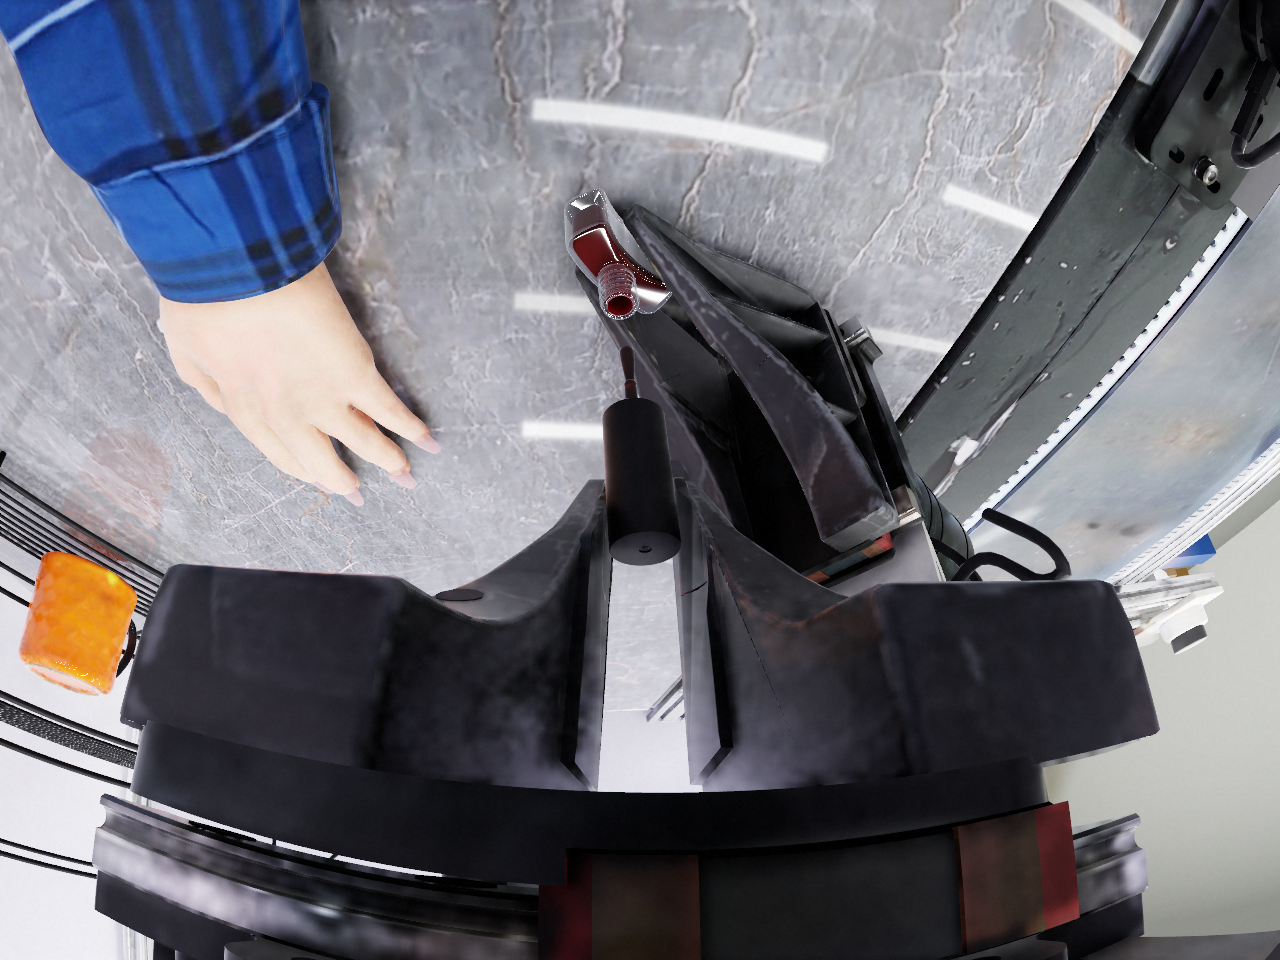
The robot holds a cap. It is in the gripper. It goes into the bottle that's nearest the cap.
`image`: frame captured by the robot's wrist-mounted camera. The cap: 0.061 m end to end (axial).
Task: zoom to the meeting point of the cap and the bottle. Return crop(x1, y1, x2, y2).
crop(510, 240, 740, 470)
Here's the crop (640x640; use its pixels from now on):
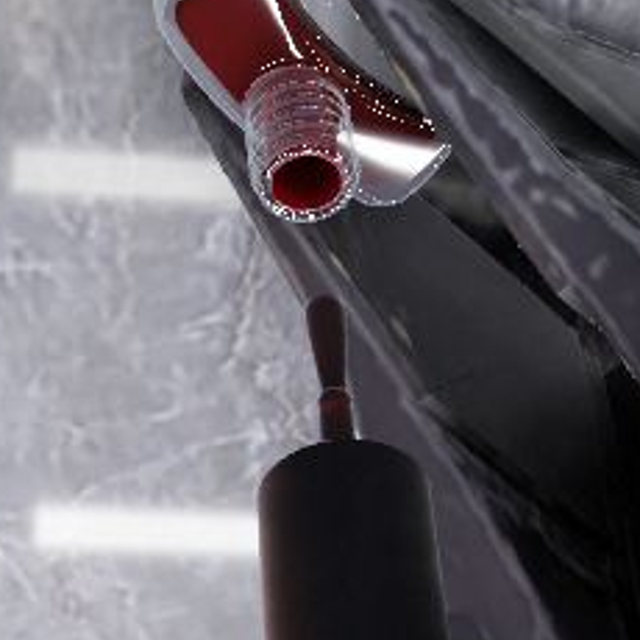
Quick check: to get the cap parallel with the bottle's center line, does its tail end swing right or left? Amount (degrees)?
right, 0.7°
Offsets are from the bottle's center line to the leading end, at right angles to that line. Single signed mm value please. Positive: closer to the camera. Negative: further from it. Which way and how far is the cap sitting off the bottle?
3.4
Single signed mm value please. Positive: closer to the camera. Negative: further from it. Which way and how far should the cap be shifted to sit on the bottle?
-3.4
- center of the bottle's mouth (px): [306, 183]
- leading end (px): [324, 303]
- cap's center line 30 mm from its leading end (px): [345, 542]
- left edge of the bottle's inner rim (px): [272, 187]
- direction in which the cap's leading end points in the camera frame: [-0.08, -0.81, 0.58]
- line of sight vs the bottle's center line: 39.0°
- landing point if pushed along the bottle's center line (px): [308, 158]
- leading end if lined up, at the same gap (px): [321, 329]
